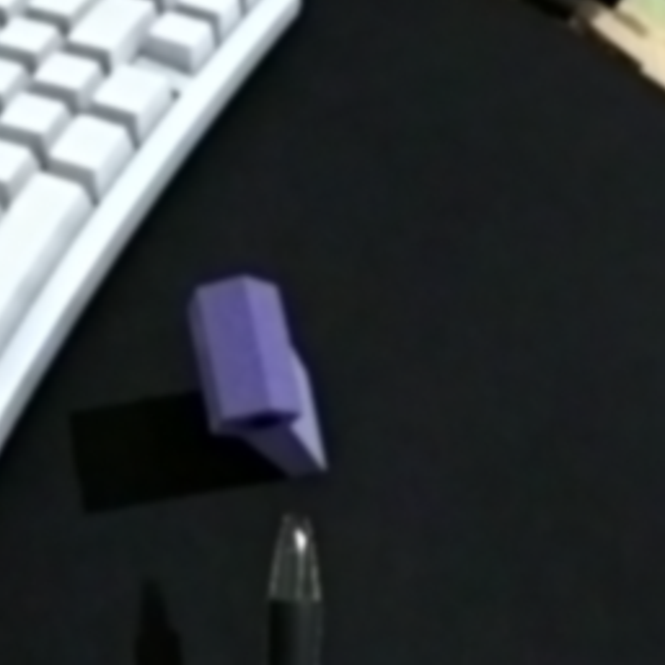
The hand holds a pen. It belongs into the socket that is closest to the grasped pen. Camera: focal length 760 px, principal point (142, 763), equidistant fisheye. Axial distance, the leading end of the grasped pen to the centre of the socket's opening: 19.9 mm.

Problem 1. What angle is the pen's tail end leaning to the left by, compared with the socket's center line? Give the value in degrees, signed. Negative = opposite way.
10

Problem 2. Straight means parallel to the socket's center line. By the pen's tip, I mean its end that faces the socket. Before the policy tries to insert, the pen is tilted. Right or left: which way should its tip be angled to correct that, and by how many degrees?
Left, 10 degrees

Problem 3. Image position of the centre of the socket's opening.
(257, 423)

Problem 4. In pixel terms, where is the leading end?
(296, 513)

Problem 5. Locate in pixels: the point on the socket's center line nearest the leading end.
(274, 517)

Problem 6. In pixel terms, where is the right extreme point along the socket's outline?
(282, 419)

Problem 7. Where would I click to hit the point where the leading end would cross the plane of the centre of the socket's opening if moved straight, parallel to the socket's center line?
(278, 419)

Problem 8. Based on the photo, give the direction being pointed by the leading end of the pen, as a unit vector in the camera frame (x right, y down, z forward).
[-0.02, -0.93, -0.36]

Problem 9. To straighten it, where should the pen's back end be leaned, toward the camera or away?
It should be leaned toward the camera.

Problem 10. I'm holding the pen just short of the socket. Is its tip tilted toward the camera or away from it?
Toward the camera.
